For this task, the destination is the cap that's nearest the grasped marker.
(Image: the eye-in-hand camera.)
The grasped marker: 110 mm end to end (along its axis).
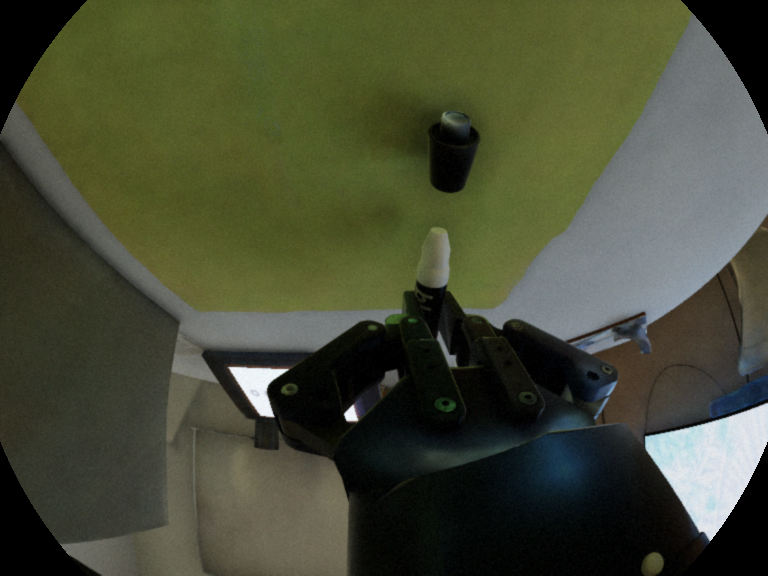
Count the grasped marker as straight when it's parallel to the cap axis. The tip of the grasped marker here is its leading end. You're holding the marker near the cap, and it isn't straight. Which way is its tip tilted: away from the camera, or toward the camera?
away
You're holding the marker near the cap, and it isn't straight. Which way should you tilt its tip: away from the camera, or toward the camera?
toward
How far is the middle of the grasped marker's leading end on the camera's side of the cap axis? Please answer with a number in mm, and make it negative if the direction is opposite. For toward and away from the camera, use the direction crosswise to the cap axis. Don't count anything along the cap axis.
2.3
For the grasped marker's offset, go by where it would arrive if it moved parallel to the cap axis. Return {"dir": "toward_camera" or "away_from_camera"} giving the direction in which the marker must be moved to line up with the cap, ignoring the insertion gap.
{"dir": "away_from_camera"}
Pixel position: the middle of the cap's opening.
(447, 180)
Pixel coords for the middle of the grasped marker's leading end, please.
(438, 230)
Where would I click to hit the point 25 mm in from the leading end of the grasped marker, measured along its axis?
(433, 273)
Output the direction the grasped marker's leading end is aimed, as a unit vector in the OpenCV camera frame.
[0.03, -0.81, -0.59]
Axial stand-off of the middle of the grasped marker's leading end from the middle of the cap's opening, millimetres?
31.1 mm
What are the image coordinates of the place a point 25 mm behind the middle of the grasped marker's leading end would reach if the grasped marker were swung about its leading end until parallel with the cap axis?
(433, 257)
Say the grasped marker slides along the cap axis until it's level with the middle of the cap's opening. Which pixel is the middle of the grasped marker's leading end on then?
(446, 183)
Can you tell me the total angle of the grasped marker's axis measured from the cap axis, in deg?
28
